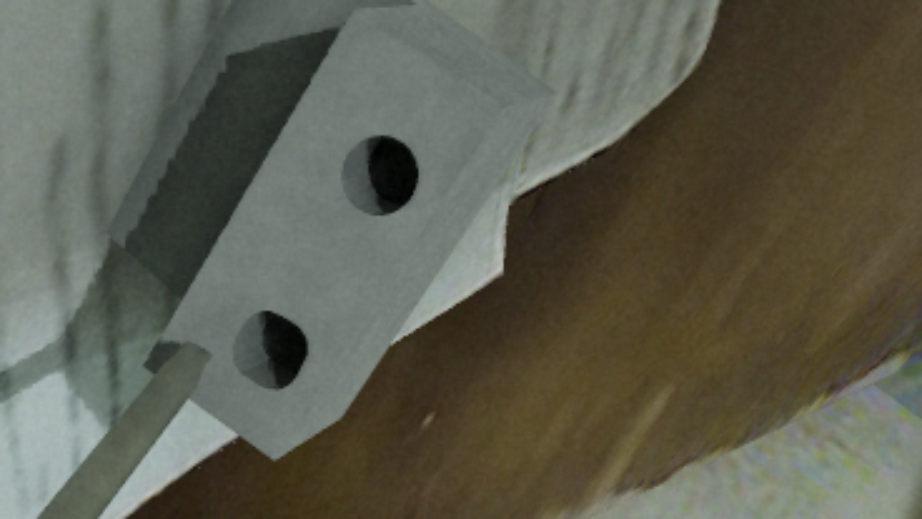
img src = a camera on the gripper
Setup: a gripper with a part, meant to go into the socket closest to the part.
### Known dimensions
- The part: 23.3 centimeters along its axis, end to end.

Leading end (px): (200, 349)
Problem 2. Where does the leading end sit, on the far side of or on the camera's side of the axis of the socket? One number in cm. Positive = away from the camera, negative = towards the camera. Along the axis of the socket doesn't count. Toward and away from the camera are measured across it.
+0.78
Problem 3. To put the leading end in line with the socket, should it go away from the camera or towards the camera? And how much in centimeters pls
0.78 cm towards
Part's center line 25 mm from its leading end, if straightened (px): (131, 380)
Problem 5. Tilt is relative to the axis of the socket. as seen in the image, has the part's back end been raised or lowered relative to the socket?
it's been lowered.
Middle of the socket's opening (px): (269, 350)
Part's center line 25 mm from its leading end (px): (160, 400)
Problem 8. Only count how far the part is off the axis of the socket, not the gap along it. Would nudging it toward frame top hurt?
Yes
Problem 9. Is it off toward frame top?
Yes
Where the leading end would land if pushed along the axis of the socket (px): (212, 344)
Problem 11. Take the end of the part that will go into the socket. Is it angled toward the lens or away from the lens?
Away from the lens
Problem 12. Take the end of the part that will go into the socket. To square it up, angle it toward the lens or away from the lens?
Toward the lens
